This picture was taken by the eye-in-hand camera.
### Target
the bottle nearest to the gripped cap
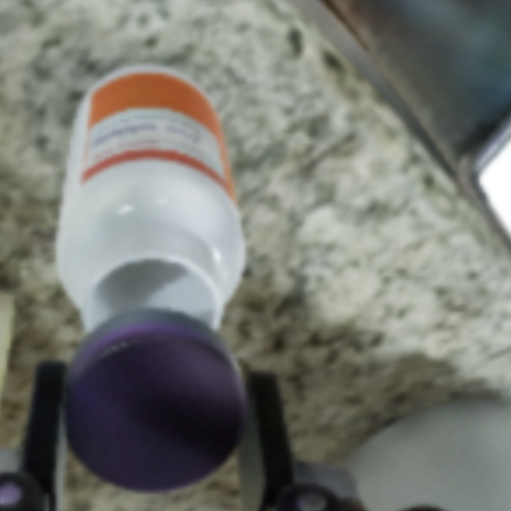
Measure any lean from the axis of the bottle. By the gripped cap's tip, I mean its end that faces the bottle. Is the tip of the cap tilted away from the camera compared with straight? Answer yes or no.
yes
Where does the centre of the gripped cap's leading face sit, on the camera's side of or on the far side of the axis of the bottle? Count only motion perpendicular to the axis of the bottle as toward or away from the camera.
far side
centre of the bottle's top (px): (151, 311)
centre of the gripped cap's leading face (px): (152, 388)
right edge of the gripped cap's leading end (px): (240, 385)
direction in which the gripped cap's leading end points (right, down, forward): [-0.01, -0.37, 0.93]
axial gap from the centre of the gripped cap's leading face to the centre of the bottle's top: 0.0220 m
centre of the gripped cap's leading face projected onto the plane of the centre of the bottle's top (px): (151, 326)
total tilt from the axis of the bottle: 15.6°
